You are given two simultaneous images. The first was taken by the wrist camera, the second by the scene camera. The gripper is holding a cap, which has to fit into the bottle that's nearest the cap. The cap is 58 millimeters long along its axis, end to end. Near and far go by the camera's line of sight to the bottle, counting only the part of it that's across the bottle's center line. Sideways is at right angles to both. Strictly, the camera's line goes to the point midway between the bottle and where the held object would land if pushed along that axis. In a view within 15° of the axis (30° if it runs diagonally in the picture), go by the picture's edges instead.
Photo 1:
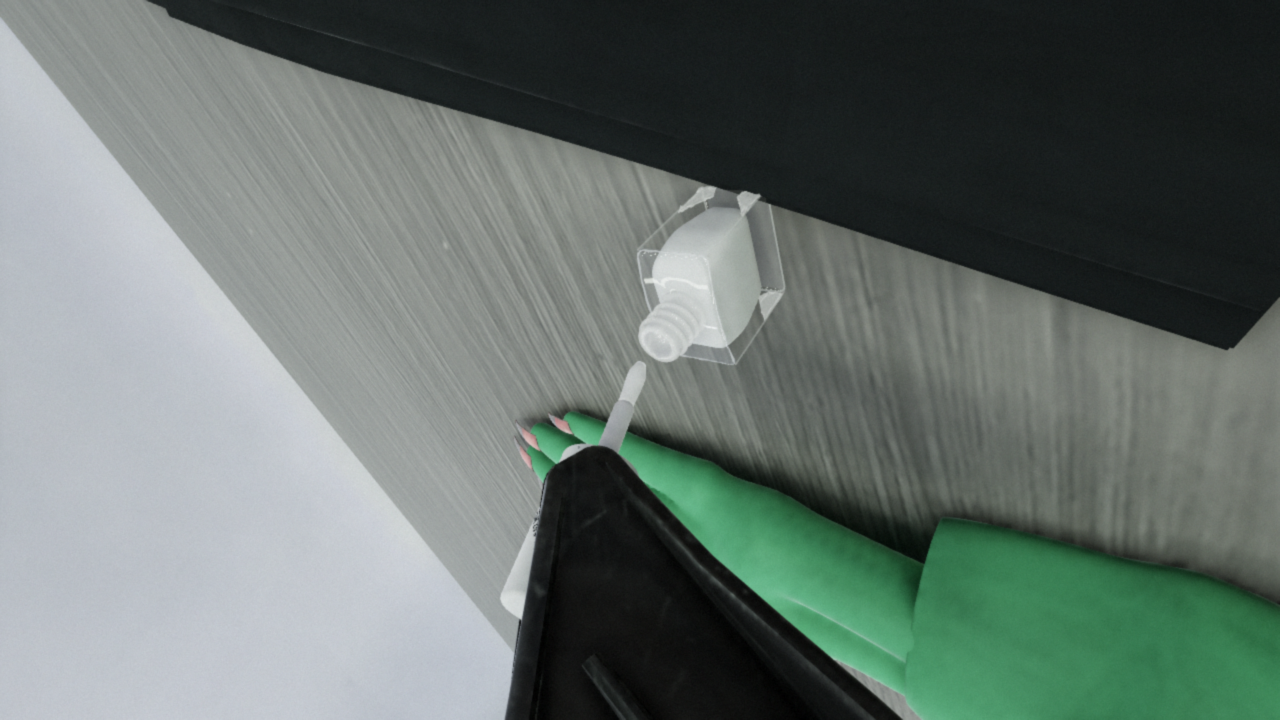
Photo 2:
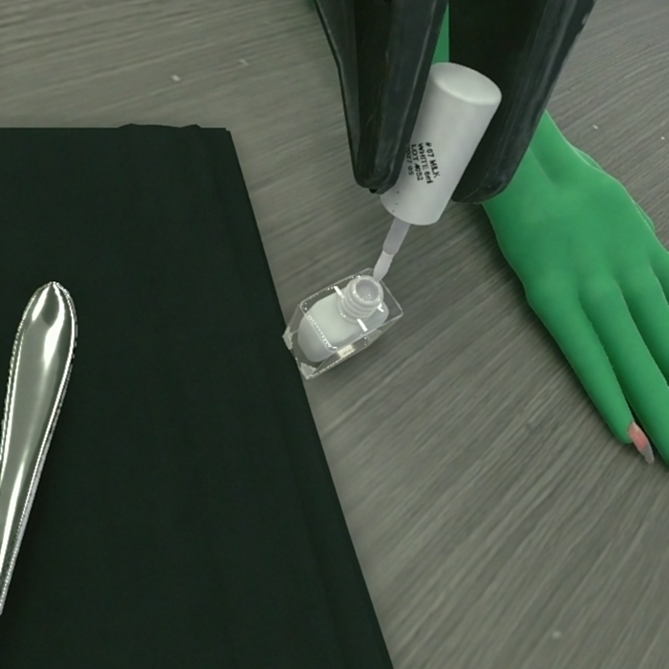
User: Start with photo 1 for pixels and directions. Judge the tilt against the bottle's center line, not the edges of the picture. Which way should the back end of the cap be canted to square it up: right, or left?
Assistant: It should be canted left.
